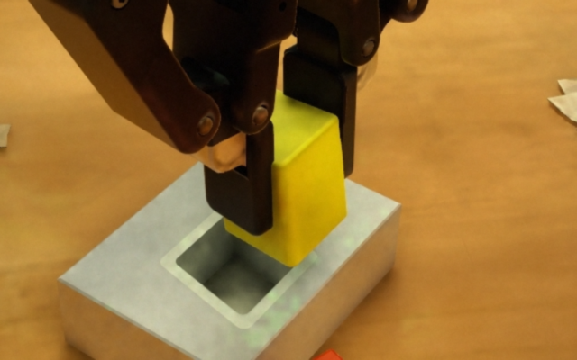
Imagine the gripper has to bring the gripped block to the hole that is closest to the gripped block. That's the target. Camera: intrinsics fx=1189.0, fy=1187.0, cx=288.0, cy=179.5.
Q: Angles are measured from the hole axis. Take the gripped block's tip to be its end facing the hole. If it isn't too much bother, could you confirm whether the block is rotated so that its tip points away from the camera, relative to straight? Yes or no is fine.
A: No
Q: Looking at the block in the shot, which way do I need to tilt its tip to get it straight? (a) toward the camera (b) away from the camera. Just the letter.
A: b
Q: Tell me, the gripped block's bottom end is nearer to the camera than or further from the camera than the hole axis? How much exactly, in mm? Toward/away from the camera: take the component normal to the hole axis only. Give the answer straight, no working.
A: Further, 4.0 mm
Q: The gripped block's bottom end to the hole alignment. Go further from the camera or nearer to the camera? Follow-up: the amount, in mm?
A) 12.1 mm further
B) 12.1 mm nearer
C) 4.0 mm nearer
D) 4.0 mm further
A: C
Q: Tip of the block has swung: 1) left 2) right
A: 2
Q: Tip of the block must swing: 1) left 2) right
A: 1
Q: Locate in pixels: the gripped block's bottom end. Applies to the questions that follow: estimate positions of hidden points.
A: [286, 224]
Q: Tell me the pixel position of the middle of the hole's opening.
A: [238, 259]
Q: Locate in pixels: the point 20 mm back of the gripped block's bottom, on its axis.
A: [279, 167]
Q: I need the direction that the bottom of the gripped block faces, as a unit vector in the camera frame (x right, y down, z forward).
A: [0.10, 0.82, 0.56]
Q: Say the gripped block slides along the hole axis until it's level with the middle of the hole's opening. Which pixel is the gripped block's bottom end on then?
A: [285, 250]
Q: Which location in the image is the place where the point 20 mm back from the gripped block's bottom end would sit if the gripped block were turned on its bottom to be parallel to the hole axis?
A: [288, 172]
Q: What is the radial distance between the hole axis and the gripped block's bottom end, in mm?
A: 14.2 mm
